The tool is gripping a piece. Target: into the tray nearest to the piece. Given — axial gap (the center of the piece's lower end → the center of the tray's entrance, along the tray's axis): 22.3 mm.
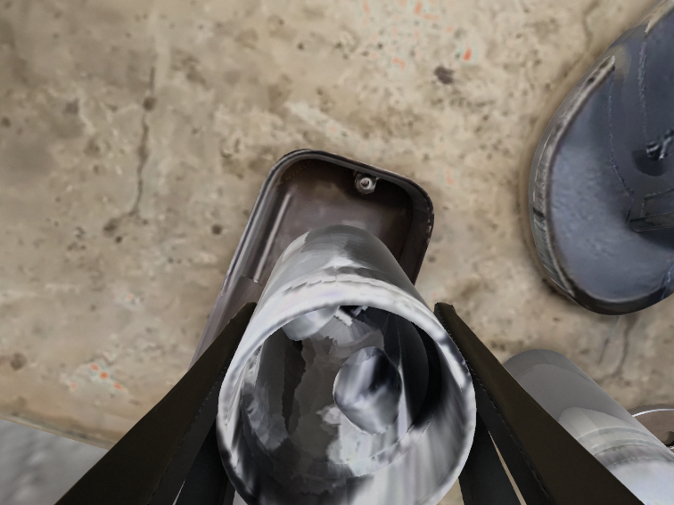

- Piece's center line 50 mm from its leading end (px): (326, 386)
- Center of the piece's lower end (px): (334, 289)
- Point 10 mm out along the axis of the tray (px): (300, 328)
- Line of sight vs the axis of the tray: 31.7°
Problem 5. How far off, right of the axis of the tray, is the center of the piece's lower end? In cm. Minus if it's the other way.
1.19
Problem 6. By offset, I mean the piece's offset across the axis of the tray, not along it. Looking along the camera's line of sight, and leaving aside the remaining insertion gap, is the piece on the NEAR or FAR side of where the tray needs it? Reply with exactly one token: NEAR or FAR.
NEAR
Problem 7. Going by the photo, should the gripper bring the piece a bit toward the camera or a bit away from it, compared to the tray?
A bit away from the camera, 27.9 mm.
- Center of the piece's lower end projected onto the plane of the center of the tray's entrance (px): (336, 267)
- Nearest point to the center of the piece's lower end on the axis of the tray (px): (296, 346)
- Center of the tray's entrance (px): (303, 316)
